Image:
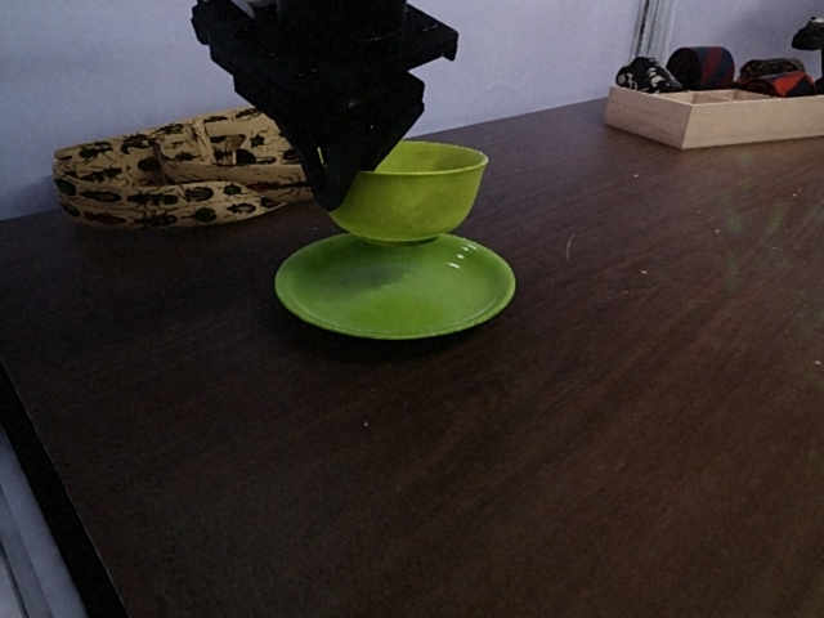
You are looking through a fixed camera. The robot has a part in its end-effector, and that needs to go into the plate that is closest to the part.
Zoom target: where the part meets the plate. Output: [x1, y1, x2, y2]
[100, 0, 550, 450]
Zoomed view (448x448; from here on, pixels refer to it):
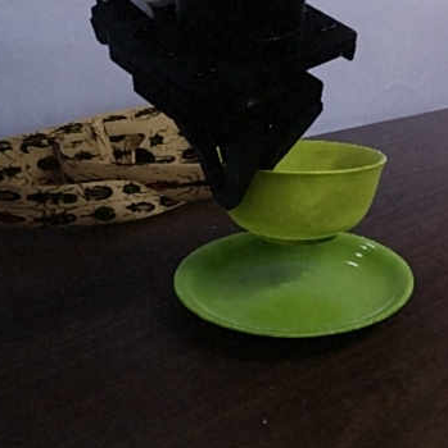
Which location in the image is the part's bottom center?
(296, 231)
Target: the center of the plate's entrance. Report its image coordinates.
(294, 271)
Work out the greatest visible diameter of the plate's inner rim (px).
224 px
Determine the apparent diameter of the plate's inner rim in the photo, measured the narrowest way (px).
101 px
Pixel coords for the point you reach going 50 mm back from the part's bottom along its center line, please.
(297, 155)
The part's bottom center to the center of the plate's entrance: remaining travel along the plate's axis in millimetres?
17.6 mm
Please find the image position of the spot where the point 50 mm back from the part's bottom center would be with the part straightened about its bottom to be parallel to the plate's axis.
(296, 156)
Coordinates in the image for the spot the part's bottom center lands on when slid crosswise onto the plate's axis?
(294, 246)
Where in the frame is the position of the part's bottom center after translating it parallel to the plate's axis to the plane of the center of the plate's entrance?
(296, 255)
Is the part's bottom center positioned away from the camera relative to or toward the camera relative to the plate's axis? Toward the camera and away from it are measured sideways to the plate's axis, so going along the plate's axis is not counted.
away
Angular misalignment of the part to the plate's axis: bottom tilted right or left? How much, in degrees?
0 deg
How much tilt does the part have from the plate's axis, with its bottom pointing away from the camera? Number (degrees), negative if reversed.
-5
